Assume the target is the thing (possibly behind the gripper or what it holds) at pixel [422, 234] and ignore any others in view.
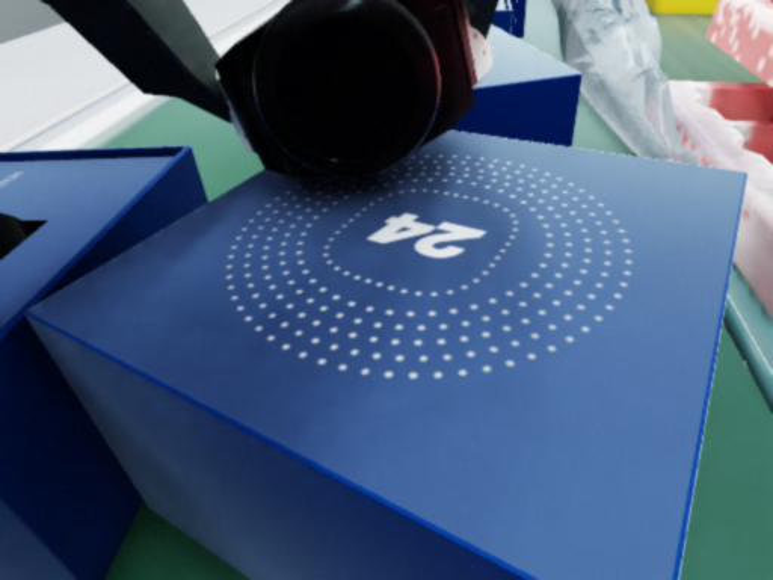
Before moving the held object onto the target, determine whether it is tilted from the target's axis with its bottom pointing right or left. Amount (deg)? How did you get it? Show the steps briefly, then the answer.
Bottom at (376, 170)
30 mm back along its center line: (335, 53)
If it were straight, that would be at (364, 47)
The difference has a component of 29.9 px left
At about 4.4 px/mm, that's 29.9 / 4.4 = 6.8 mm
Its upper end leans asin(6.8 / 30) = 13° that way, so its bottom points right
Final answer: 13 degrees right
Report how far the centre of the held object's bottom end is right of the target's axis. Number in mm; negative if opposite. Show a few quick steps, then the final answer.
Bottom at (376, 170), target at (422, 234)
Gap along the axis ≈ 7.1 mm
Pushed straight on, it lands at (378, 195)
Its miss has a component of 40.6 px left
Scale that way ≈ 3.96 px/mm
Offset = 40.6 / 3.96 = 10.3 mm
Final answer: -10.3
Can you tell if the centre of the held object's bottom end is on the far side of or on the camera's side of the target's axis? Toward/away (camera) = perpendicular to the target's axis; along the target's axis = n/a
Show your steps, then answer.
Bottom at (376, 170), target at (422, 234)
Gap along the axis ≈ 7.1 mm
Pushed straight on, it lands at (378, 195)
Its miss has a component of 42.3 px away from the camera
Scale that way ≈ 1.94 px/mm
Offset = 42.3 / 1.94 = 21.8 mm
Final answer: far side
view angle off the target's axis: 59 degrees
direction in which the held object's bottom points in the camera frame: [0.30, 0.75, 0.59]
